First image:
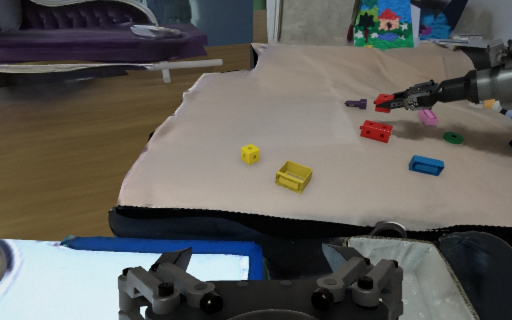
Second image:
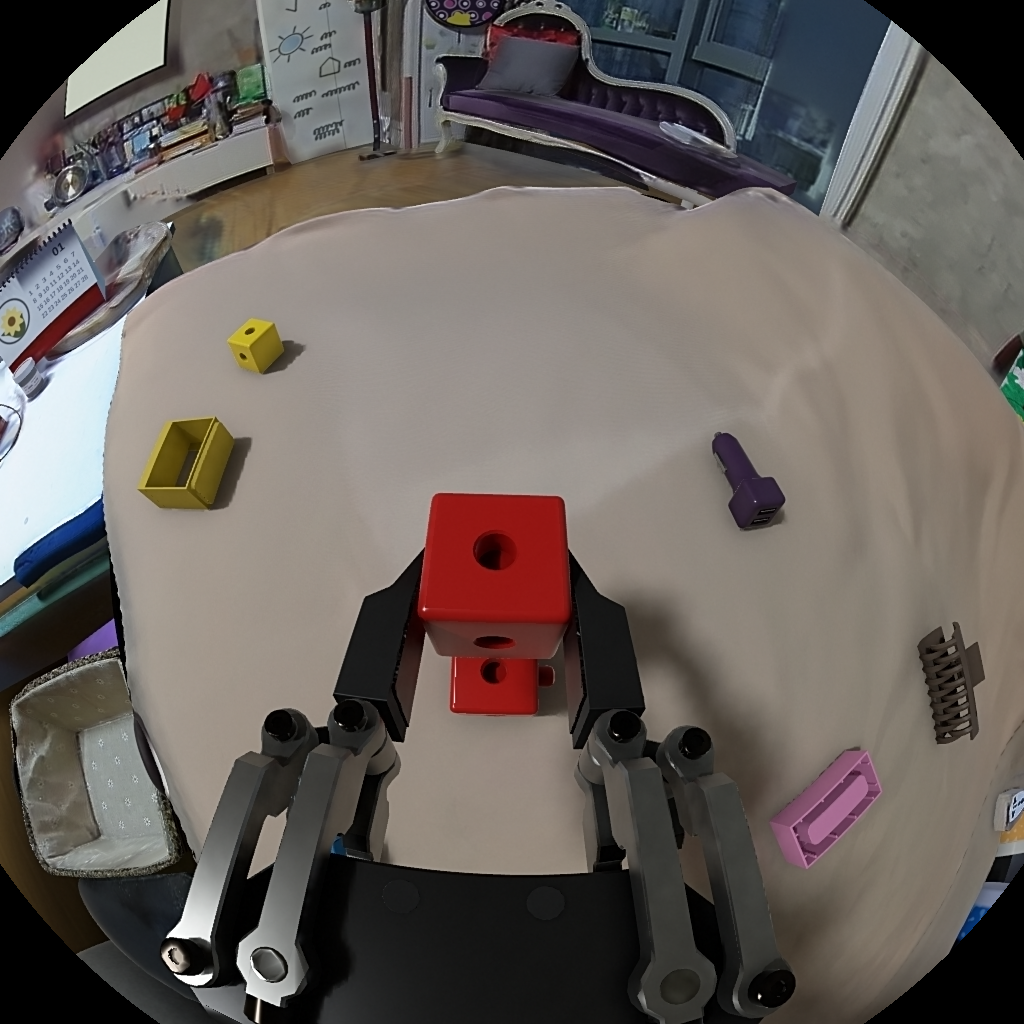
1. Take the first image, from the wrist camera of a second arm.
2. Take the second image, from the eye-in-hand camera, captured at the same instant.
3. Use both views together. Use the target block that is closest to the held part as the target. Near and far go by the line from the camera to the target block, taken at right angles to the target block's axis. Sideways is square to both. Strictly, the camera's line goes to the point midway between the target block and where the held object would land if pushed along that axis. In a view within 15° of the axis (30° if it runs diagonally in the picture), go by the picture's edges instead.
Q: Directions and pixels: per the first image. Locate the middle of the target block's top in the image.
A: [377, 125]
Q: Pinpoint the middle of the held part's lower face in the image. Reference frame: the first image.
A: [383, 109]
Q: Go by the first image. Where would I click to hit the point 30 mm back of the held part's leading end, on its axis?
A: [385, 98]
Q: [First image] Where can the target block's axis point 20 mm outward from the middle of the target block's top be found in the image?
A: [379, 118]
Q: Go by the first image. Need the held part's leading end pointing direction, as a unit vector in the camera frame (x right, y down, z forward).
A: [0.08, 0.84, 0.53]
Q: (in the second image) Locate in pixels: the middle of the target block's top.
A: [496, 628]
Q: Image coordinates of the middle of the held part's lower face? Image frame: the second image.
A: [496, 605]
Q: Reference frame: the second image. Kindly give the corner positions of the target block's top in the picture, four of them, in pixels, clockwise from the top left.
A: [459, 549], [536, 551], [537, 712], [451, 710]
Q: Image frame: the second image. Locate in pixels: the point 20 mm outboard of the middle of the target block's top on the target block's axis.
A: [496, 615]
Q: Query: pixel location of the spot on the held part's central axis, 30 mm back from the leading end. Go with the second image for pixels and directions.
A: [496, 559]
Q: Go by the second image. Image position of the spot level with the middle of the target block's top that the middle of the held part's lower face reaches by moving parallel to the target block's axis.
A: [496, 635]
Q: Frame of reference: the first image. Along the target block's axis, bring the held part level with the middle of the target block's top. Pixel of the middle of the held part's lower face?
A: [379, 125]
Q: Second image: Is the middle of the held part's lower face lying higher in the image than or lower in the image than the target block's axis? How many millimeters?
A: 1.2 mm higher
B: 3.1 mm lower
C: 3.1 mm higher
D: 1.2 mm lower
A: B
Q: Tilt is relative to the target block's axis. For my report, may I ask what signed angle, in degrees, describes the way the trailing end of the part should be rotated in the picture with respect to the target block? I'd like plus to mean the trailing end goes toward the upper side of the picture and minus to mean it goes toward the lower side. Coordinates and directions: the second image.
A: -6°
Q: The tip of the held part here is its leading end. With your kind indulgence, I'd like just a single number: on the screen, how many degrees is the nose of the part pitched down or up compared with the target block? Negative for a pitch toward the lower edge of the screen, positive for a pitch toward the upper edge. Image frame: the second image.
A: -6°
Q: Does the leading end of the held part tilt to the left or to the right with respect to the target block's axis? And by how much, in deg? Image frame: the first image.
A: right, 6°
